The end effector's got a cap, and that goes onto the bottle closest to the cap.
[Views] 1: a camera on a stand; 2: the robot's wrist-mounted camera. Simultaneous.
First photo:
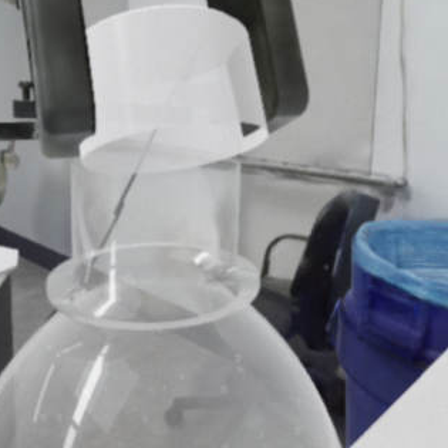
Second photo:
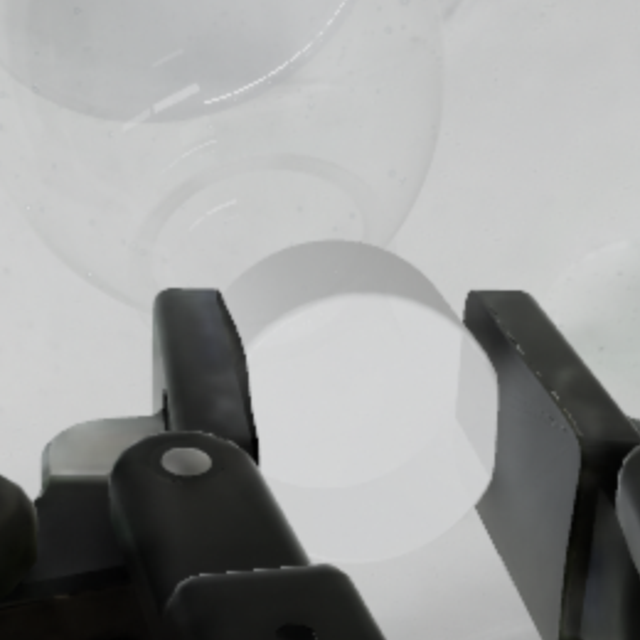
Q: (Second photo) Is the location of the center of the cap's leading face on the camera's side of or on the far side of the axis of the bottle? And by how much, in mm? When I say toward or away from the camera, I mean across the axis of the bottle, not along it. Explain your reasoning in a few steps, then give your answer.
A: The second photo: leading end at x=328, y=366, bottle at x=263, y=270
The first photo: leading end at x=177, y=151, bottle at x=157, y=269
Let g be the gap along the axis, d the offset away from the second photo's camera, and s the offset to the right in the second photo
s ≈ 3.9 mm
In the second photo it looks 12.2 mm out along the axis: 0.67 g + 0.74 d - 0.01 s = 12.2
In the first photo it looks 18.5 mm out along the axis: 0.94 g - 0.29 d + 0.18 s = 18.5
Solving: g = 18.8 mm, d = -0.5 mm
So: camera's side, 0.5 mm

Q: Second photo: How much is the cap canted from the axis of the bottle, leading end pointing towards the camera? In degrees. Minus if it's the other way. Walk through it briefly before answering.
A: Leading end at x=328, y=366
10 mm back along its center line: x=345, y=401
If it were straight, that would be at x=350, y=431
The difference has a component of 24.7 px towards the camera
At about 6.5 px/mm, that's 24.7 / 6.5 = 3.8 mm
Its tail end leans asin(3.8 / 10) = 22° that way, so its leading end points away from the camera
So: -22

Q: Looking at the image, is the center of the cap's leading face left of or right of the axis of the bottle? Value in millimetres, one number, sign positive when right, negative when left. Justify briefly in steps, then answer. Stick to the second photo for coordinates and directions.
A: Leading end at x=328, y=366, bottle at x=263, y=270
Gap along the axis ≈ 18.8 mm
Pushed straight on, it lands at x=293, y=258
Its miss has a component of 32.5 px right
Scale that way ≈ 8.23 px/mm
Offset = 32.5 / 8.23 = 3.9 mm
So: 3.9
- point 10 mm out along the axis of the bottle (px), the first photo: x=157, y=208
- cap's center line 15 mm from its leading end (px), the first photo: x=163, y=64
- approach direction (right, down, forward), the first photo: [-0.03, 0.99, 0.14]
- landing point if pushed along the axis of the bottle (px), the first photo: x=176, y=264
